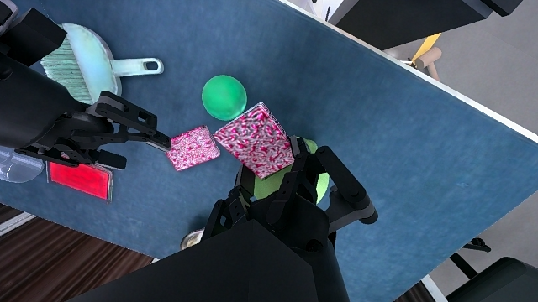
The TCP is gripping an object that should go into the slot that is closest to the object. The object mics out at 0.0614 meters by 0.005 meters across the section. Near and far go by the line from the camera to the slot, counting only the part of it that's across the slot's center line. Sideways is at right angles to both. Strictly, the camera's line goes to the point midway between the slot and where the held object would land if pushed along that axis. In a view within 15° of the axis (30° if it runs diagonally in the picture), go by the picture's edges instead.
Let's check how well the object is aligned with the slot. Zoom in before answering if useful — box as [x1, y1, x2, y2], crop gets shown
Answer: [210, 70, 350, 210]
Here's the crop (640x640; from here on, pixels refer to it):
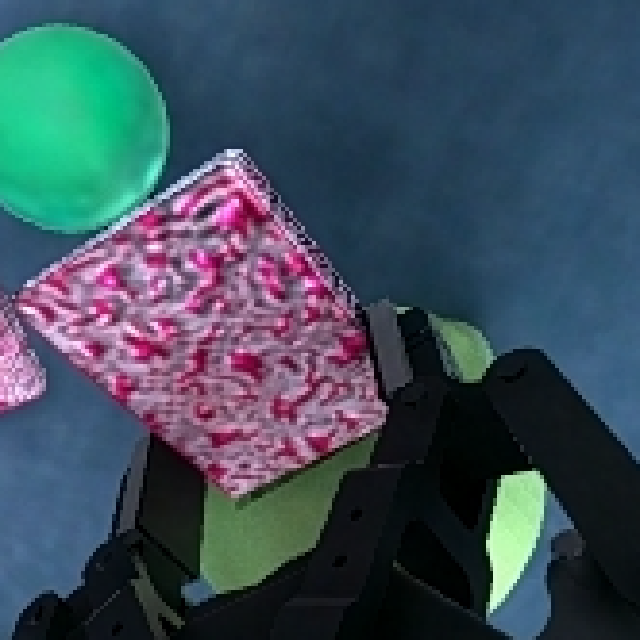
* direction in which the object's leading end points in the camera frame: [0.54, 0.57, 0.61]
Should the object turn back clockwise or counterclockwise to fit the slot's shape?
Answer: counterclockwise
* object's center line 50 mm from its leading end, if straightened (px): [221, 352]
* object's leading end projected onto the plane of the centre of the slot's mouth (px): [333, 453]
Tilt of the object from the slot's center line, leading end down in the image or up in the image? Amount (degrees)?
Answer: down, 3°
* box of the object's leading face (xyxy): [241, 394, 422, 498]
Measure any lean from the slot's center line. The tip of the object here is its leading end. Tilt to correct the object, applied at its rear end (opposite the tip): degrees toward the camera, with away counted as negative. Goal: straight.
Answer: 4°
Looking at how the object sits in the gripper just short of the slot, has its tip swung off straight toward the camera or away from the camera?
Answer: Its tip has swung 4° toward the camera.
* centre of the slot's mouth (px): [326, 449]
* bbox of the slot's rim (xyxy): [237, 384, 420, 511]
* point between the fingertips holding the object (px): [278, 399]
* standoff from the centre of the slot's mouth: 2.5 mm
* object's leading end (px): [328, 449]
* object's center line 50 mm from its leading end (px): [223, 339]
